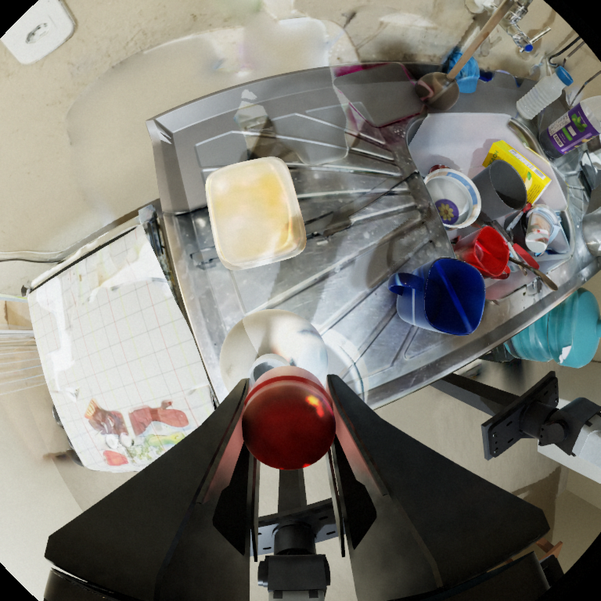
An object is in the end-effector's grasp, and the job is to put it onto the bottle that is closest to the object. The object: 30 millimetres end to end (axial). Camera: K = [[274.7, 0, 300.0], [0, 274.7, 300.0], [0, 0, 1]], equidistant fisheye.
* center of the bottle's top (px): (269, 380)
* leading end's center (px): (288, 402)
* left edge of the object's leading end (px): (250, 402)
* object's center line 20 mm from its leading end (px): (288, 420)
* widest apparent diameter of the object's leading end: 76 px
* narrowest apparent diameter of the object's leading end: 71 px
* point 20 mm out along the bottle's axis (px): (266, 392)
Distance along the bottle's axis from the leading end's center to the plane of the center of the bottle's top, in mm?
Hard to tell when looking along the axis: about 22 to 37 mm. A look from the side would help.
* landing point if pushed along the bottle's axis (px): (288, 379)
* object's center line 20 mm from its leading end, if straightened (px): (288, 423)
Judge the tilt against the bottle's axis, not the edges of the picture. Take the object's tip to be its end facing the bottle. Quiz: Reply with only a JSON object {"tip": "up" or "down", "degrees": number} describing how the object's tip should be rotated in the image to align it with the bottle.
{"tip": "up", "degrees": 3}
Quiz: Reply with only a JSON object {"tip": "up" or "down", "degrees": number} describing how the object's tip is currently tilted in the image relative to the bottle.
{"tip": "down", "degrees": 3}
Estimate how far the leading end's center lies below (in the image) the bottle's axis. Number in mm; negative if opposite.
-0.5
